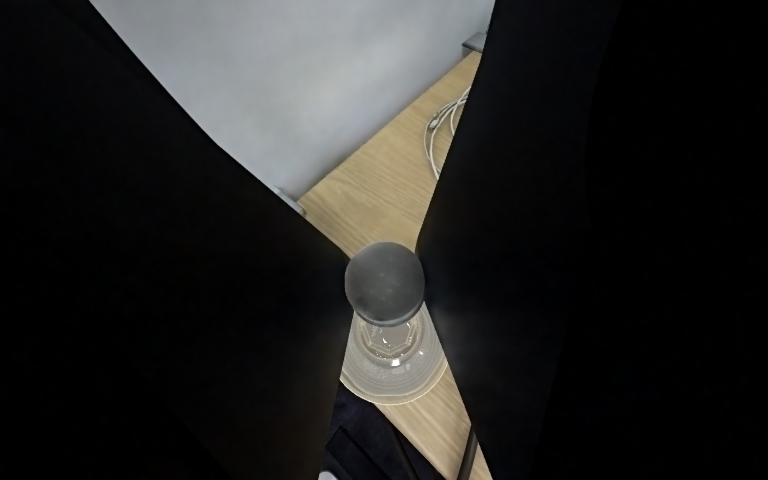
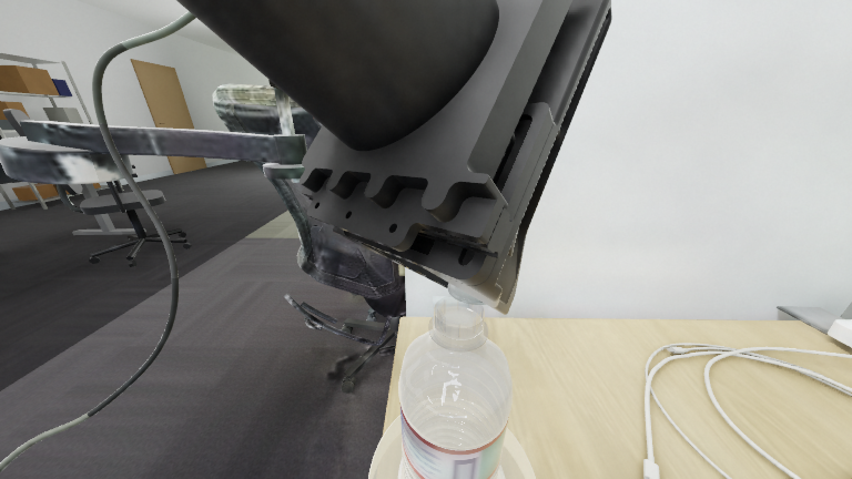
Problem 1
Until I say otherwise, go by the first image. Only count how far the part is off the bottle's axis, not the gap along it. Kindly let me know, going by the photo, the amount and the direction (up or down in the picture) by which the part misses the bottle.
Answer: Up, 12.2 mm
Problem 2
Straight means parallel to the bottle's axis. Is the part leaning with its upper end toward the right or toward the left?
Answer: Its upper end is leaning toward the left.
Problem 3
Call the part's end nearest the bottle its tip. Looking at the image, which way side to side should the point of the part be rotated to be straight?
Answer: Left
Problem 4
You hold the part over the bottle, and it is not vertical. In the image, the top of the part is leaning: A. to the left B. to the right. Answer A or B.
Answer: A
